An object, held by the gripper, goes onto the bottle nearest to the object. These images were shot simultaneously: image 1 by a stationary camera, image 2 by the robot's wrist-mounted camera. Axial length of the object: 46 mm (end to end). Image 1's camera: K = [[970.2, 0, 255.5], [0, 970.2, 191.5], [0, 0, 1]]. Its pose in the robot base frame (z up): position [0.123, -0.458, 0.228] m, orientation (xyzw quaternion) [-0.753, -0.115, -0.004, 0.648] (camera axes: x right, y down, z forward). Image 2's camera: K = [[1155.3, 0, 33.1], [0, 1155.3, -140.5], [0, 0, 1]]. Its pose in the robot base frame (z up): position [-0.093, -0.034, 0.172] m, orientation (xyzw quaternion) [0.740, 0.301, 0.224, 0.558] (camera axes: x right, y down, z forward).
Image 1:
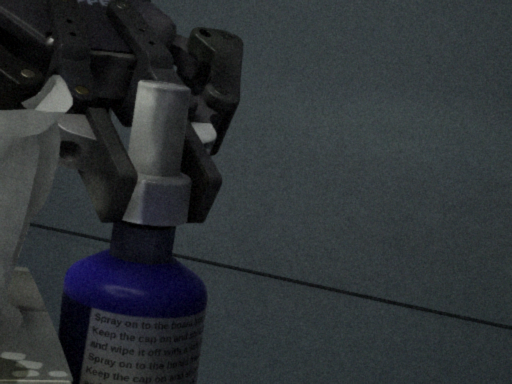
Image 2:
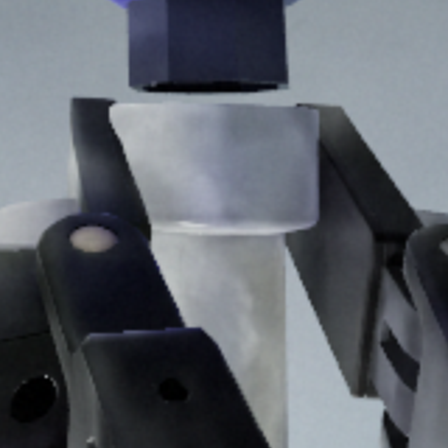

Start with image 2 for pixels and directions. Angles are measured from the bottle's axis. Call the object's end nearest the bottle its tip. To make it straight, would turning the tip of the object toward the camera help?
No

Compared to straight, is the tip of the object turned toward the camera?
Yes

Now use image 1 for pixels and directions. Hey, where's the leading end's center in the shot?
x=146, y=215

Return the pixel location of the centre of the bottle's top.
x=145, y=223

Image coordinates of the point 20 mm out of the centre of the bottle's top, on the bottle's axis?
x=153, y=167

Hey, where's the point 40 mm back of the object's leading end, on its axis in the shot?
x=162, y=102

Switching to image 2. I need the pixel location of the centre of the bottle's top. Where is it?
x=210, y=88

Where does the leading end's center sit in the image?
x=212, y=107

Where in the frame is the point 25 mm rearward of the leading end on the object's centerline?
x=215, y=299

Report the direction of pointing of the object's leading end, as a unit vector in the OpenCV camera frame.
[0.02, -0.97, 0.24]

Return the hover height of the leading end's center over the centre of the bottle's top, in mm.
3 mm

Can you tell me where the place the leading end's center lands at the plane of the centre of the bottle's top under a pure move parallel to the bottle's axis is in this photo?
x=211, y=87

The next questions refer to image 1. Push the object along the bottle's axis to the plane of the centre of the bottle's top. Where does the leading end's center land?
x=145, y=222

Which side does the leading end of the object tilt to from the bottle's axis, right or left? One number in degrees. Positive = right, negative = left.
0

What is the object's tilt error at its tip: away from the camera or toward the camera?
The tip is off by 2° away from the camera.

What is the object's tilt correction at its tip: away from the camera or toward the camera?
The tip needs 2° toward the camera.
